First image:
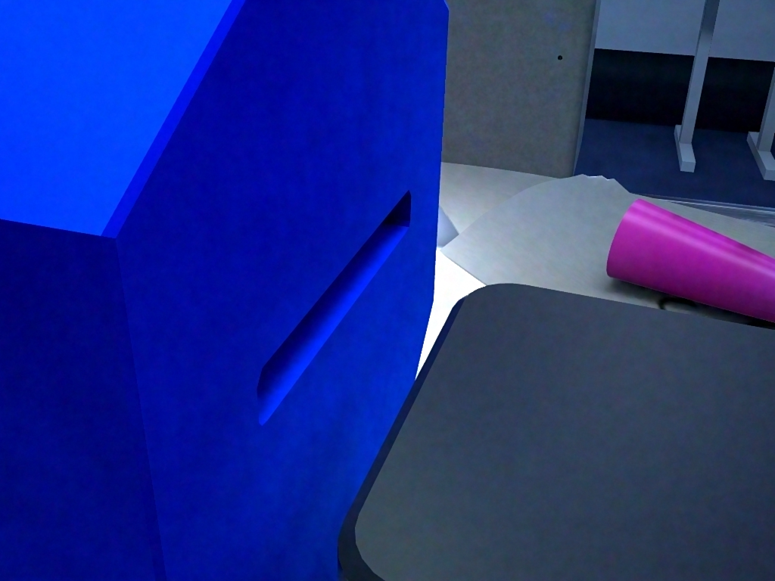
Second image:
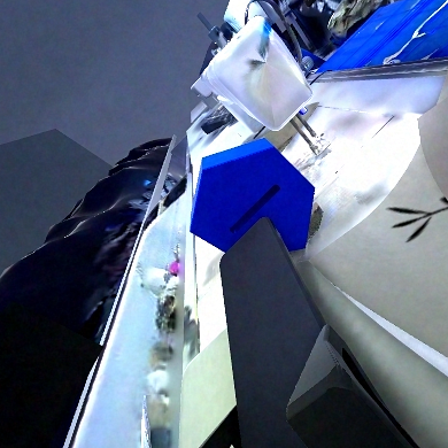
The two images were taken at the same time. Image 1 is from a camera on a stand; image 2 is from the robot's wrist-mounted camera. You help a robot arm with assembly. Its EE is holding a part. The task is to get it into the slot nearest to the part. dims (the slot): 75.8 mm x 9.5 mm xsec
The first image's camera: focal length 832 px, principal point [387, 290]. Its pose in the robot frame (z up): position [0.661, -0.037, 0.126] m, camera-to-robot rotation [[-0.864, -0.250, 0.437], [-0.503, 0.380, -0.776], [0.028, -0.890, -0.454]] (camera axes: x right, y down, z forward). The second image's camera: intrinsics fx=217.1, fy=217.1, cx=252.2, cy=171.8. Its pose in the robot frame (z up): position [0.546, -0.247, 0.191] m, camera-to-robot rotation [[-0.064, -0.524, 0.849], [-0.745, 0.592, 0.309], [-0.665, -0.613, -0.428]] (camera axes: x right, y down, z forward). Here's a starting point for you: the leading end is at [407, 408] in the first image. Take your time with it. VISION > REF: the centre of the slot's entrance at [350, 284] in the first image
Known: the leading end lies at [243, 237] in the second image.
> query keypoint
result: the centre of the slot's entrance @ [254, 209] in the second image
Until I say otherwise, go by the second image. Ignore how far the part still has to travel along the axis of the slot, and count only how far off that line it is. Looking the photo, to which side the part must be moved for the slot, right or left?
Right

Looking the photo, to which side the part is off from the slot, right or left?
Left

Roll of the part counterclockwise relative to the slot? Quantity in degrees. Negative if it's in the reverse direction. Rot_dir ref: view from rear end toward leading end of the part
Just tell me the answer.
+1

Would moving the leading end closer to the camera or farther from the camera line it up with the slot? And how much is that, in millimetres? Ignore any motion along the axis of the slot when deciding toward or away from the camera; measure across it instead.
Closer, 16.5 mm

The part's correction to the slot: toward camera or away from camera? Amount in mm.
Toward camera, 16.5 mm.

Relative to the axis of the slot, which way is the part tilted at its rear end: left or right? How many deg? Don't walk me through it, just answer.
0°

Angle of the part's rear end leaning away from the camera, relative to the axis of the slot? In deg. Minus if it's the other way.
+1

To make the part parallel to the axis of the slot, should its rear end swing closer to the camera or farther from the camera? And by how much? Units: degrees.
Closer, 1°
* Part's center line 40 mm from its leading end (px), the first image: [689, 472]
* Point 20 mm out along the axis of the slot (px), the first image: [459, 302]
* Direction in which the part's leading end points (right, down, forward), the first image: [-0.95, -0.18, 0.25]
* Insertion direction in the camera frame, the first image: [-0.95, -0.16, 0.26]
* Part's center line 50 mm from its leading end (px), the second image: [254, 276]
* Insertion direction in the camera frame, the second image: [-0.22, -0.38, 0.90]
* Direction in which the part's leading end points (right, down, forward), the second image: [-0.23, -0.40, 0.89]
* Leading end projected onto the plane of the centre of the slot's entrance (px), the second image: [240, 227]
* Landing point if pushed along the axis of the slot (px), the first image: [290, 384]

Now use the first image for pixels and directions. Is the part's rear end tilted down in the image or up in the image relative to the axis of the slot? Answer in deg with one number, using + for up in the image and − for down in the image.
-1

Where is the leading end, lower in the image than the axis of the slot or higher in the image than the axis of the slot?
Lower

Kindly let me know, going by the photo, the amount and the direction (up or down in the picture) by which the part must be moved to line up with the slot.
Up, 18.0 mm
